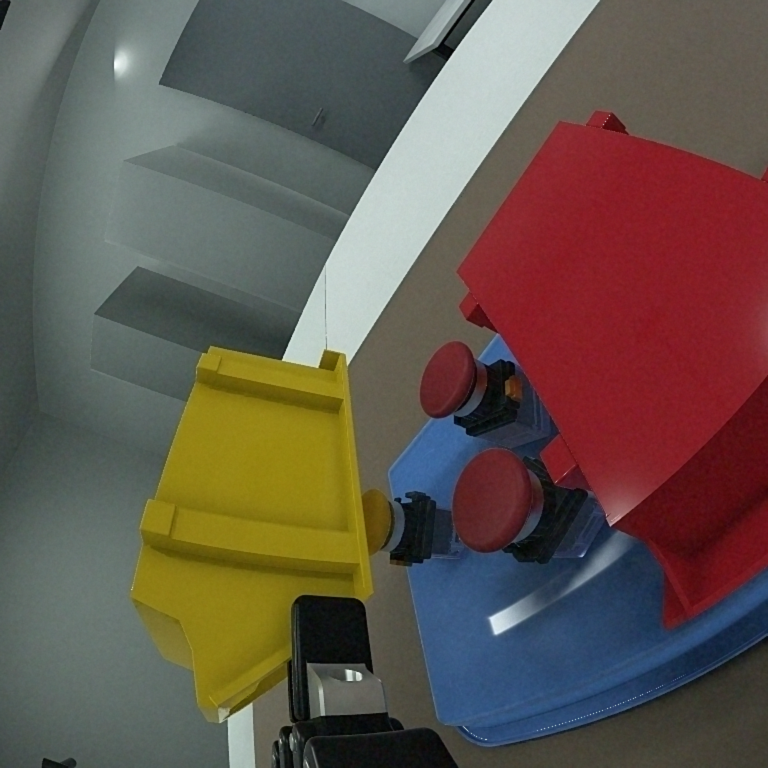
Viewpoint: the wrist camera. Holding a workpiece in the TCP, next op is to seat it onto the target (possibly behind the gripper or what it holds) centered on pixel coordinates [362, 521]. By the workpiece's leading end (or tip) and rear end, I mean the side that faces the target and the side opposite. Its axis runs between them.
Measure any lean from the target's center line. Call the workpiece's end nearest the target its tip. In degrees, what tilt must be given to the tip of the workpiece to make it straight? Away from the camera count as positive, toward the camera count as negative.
+8°
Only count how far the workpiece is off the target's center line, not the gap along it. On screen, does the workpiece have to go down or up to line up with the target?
Down
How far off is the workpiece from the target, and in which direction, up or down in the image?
2.0 mm up
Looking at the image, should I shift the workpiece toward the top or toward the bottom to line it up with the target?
Shift it toward the bottom of the image.
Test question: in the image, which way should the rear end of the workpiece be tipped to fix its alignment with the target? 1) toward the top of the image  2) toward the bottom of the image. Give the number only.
1
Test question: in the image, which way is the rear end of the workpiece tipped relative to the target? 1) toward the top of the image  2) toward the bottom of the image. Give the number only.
2
